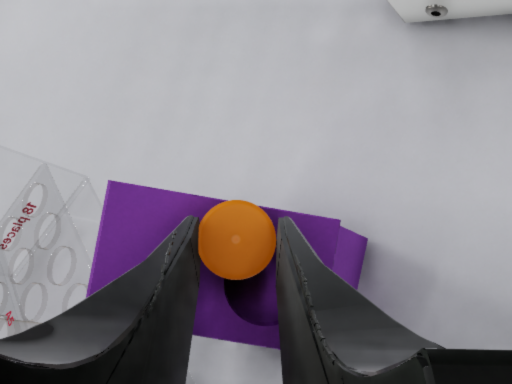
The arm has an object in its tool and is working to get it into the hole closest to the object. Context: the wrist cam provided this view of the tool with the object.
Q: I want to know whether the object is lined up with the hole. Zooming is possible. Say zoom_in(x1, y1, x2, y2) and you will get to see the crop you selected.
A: zoom_in(90, 124, 350, 384)
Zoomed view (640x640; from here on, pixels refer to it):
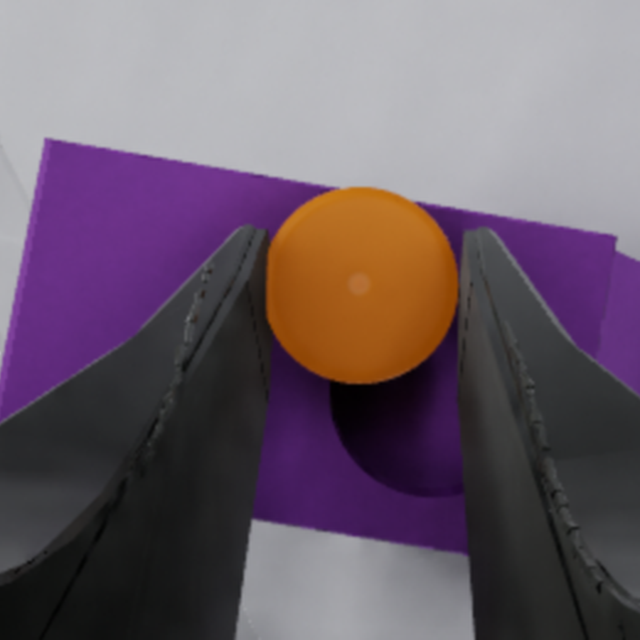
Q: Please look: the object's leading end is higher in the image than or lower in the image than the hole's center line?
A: Higher
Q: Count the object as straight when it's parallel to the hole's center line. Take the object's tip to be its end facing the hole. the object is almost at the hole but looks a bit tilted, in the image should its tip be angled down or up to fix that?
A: its tip should be angled up.
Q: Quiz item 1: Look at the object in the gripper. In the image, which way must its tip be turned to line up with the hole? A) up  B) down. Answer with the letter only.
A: A
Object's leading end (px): (364, 287)
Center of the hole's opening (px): (433, 391)
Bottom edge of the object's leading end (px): (363, 382)
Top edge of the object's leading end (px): (364, 194)
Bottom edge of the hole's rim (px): (433, 497)
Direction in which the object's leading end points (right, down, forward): [0.02, 0.12, 0.99]
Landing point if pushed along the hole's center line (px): (364, 287)
